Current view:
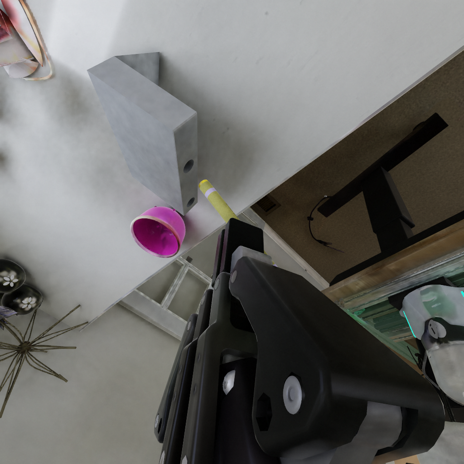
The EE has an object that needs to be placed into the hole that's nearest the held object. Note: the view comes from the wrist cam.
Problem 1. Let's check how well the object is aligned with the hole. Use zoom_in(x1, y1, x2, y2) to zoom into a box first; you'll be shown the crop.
zoom_in(160, 140, 260, 240)
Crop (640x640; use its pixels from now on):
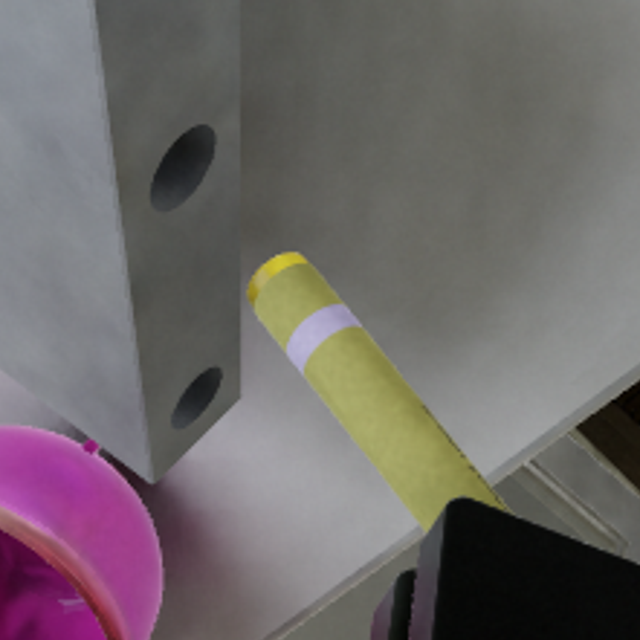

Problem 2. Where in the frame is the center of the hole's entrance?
(183, 169)

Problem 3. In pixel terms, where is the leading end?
(274, 277)

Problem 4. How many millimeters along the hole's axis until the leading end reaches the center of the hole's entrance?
14.0 mm

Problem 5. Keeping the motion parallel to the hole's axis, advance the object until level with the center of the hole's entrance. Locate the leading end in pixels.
(171, 202)

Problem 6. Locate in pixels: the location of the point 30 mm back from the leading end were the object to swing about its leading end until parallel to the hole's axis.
(503, 444)

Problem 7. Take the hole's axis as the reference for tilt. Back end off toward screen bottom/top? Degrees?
Toward screen bottom, 14°

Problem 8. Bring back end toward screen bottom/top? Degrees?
Toward screen top, 14°

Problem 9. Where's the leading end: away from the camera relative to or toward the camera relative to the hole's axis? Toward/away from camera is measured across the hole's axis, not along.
away

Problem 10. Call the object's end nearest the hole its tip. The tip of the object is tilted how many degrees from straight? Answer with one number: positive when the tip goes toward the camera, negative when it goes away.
-10°

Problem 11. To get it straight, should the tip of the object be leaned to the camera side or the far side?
Lean it 10° to the camera side.

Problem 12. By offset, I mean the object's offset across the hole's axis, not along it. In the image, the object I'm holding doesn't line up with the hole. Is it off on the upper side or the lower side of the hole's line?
lower

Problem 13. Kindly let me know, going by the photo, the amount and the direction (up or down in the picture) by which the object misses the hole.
Down, 3.5 mm
